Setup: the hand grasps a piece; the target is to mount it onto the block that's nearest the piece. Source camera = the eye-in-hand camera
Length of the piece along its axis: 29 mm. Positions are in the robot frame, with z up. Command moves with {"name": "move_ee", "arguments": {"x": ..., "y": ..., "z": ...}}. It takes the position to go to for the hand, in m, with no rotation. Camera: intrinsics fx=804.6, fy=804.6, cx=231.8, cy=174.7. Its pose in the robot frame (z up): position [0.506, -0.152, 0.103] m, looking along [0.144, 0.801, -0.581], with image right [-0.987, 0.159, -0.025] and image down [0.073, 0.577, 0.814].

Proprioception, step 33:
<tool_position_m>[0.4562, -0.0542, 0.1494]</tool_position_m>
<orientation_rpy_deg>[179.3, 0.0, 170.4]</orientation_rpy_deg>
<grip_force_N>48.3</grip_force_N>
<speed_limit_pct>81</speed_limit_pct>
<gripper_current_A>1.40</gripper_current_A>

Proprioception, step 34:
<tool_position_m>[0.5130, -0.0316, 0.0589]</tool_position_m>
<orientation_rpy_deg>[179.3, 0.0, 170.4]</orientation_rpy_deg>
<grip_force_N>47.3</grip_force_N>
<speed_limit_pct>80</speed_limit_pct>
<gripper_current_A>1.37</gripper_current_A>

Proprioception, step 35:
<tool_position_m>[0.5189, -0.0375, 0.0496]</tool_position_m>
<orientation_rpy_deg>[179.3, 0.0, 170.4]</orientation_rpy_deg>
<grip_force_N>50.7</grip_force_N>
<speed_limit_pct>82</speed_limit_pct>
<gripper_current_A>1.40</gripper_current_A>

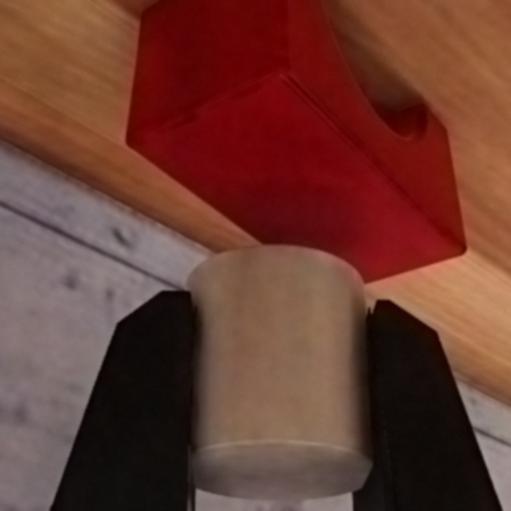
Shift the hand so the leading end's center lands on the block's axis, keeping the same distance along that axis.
{"name": "move_ee", "arguments": {"x": 0.5123, "y": -0.0410, "z": 0.0496}}

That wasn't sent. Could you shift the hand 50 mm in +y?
{"name": "move_ee", "arguments": {"x": 0.5189, "y": 0.0125, "z": 0.0496}}

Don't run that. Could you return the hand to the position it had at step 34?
{"name": "move_ee", "arguments": {"x": 0.5130, "y": -0.0316, "z": 0.0589}}
